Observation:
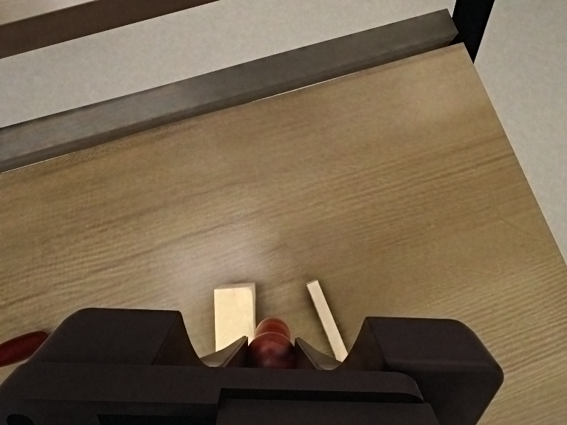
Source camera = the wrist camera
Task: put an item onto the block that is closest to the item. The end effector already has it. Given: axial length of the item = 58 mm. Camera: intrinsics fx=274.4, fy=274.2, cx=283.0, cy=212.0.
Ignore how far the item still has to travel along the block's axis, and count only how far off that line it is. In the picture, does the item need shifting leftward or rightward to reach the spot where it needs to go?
It needs shifting leftward.
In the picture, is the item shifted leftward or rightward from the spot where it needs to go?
It's shifted rightward.
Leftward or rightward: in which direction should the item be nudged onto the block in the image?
Leftward
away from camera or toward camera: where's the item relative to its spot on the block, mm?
toward camera, 9 mm
